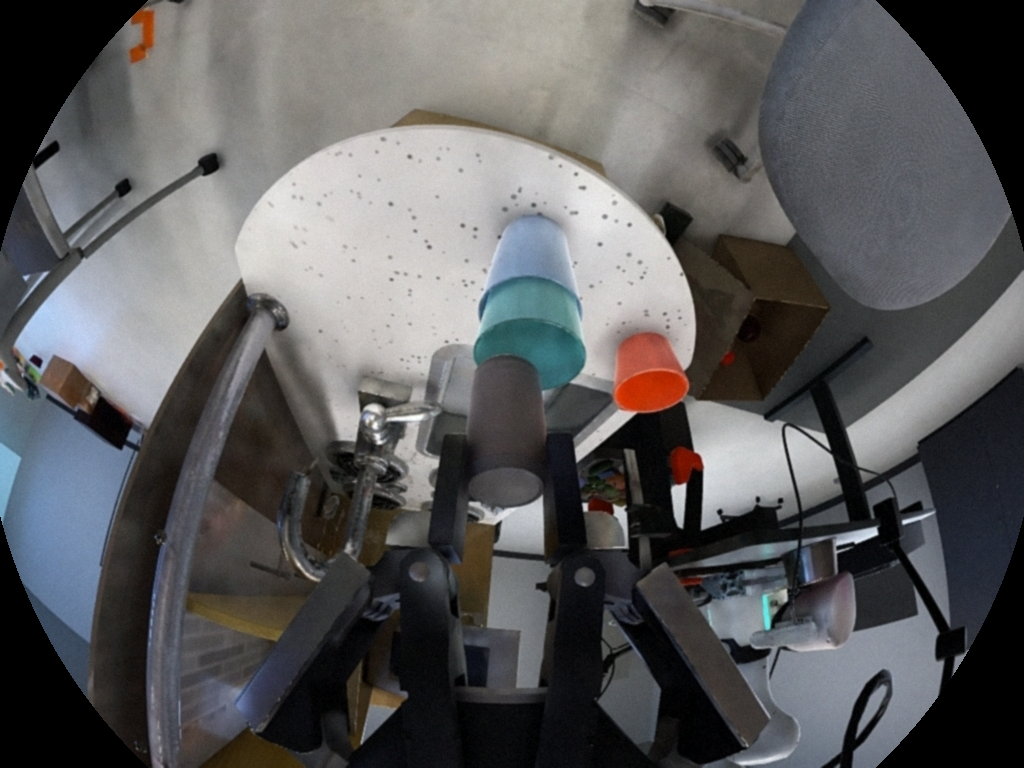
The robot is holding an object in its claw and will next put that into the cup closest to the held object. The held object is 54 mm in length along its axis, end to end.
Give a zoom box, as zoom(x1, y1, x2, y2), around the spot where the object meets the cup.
zoom(370, 270, 650, 550)
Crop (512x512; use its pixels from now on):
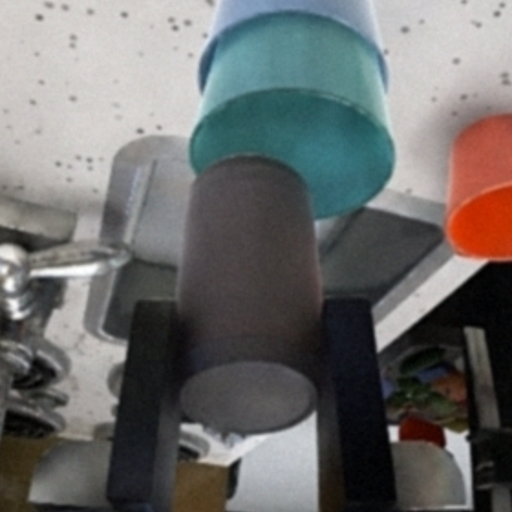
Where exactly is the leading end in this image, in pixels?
(249, 195)
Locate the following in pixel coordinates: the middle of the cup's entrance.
(291, 162)
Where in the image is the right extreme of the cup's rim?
(389, 169)
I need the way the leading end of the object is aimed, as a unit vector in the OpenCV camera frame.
[-0.01, -0.66, 0.75]
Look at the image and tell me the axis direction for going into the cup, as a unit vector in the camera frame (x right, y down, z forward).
[0.07, -0.82, 0.57]
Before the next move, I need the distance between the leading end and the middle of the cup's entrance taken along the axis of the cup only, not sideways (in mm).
9.5 mm
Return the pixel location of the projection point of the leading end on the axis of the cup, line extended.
(290, 195)
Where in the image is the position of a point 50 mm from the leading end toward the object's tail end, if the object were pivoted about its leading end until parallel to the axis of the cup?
(229, 411)
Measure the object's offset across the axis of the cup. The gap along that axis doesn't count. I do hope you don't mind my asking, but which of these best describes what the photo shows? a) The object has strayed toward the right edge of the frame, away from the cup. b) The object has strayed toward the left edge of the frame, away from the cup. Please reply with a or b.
b
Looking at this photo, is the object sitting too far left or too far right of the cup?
It's sitting too far left.
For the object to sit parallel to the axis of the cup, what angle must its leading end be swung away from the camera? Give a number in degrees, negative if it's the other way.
-14
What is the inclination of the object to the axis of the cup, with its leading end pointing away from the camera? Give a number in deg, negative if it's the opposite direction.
14
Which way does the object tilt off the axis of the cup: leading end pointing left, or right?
Left
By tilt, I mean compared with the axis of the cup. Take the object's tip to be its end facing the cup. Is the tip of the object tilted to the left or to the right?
The tip is tilted to the left.
